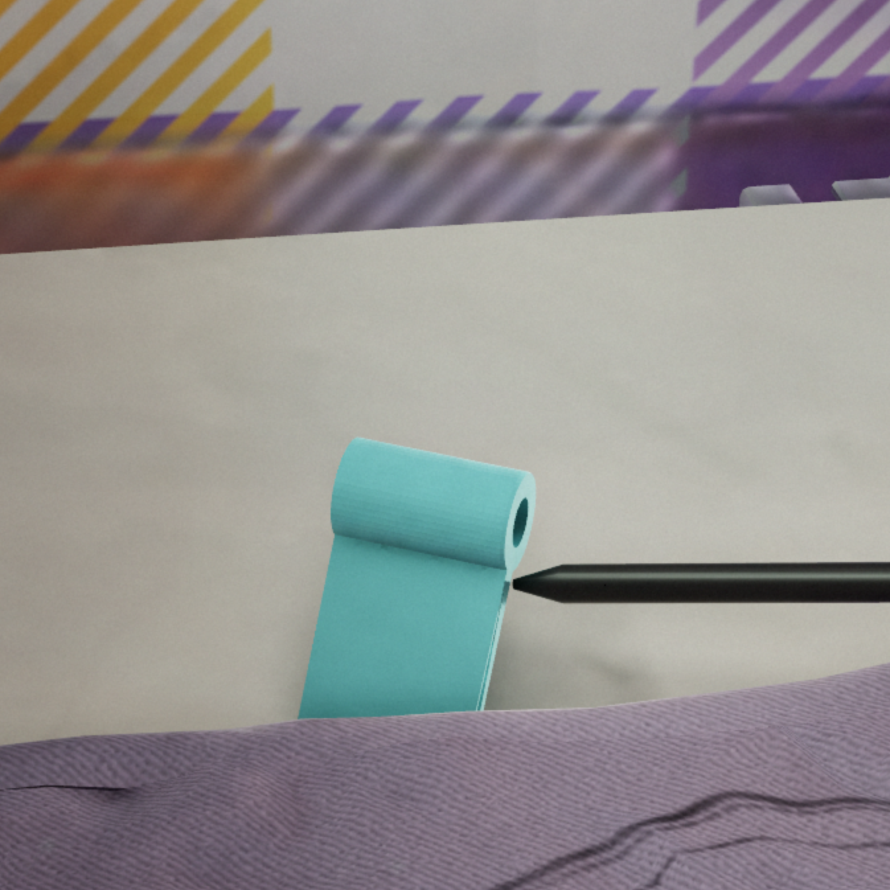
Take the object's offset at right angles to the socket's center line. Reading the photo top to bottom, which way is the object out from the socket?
Toward the bottom
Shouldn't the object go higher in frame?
Yes
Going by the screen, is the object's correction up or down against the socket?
The correction is up on the screen.
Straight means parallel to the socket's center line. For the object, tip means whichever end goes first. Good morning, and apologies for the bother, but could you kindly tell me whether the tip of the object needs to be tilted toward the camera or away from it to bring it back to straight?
Toward
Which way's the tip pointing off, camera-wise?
Away from the camera.
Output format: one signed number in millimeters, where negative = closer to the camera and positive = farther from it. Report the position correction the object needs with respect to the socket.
-2
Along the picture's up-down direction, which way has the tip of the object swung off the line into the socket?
Downward
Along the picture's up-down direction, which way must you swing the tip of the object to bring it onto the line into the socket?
Upward
